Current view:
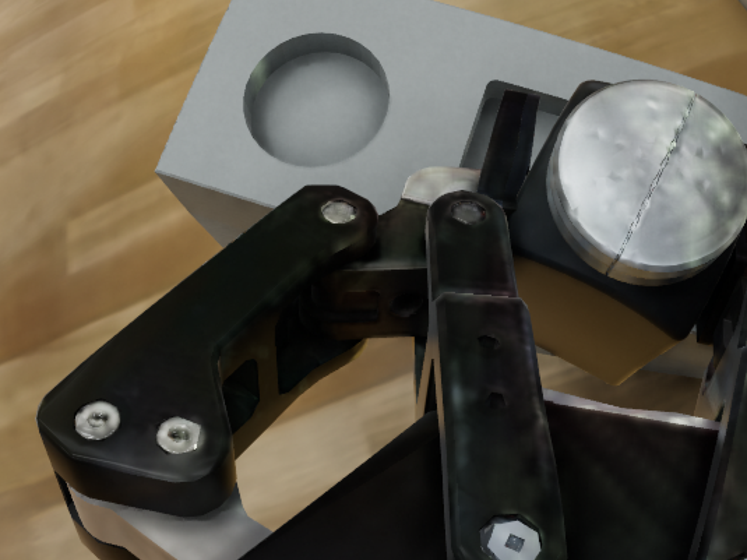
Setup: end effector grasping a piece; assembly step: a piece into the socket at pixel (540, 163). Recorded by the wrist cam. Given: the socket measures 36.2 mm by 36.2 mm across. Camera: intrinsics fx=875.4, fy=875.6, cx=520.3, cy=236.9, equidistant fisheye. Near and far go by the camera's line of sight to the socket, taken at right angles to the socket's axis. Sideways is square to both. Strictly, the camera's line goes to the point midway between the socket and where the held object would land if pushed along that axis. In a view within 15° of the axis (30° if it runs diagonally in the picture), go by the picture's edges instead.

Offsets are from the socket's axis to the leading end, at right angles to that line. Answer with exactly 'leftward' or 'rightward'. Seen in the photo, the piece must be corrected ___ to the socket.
leftward

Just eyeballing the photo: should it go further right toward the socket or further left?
It should go further left.

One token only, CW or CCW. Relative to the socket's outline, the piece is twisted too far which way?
CW

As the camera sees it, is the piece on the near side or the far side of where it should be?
the near side

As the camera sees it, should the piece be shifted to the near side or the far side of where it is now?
the far side

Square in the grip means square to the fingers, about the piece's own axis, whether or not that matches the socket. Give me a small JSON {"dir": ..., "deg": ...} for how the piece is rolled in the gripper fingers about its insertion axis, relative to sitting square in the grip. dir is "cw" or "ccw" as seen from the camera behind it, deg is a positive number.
{"dir": "cw", "deg": 16}
